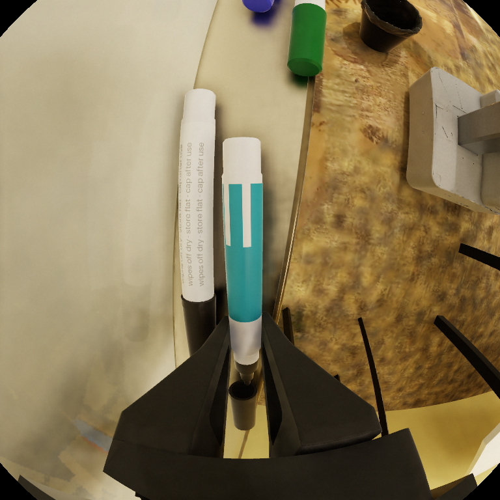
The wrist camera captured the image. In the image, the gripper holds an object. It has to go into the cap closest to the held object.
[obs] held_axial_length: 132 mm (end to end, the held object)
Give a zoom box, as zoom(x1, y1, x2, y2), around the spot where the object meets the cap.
zoom(180, 320, 280, 420)
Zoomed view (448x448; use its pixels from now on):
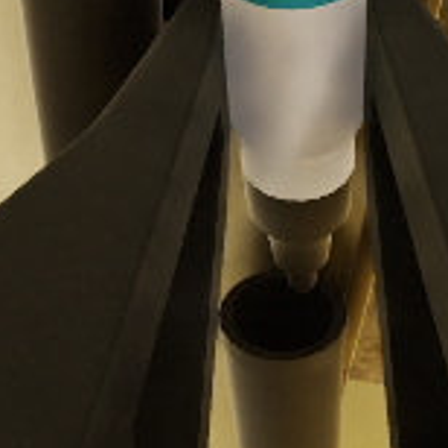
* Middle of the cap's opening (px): (282,313)
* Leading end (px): (302,289)
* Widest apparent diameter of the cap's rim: 103 px
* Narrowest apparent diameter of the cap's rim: 73 px
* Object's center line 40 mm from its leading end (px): (295,81)
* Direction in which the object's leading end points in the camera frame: [0.01, 0.94, 0.33]
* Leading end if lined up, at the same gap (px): (282,300)
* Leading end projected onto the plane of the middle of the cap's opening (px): (302,301)
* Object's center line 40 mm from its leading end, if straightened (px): (296,60)
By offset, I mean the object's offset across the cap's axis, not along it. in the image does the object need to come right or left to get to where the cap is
left
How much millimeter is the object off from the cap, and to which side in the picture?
2.8 mm to the right
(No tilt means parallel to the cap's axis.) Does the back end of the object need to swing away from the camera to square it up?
Yes
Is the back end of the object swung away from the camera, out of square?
No
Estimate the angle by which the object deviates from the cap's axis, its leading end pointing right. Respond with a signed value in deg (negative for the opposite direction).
0
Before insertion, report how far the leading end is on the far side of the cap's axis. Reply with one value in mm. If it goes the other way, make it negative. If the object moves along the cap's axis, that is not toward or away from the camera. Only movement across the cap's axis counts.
2.1
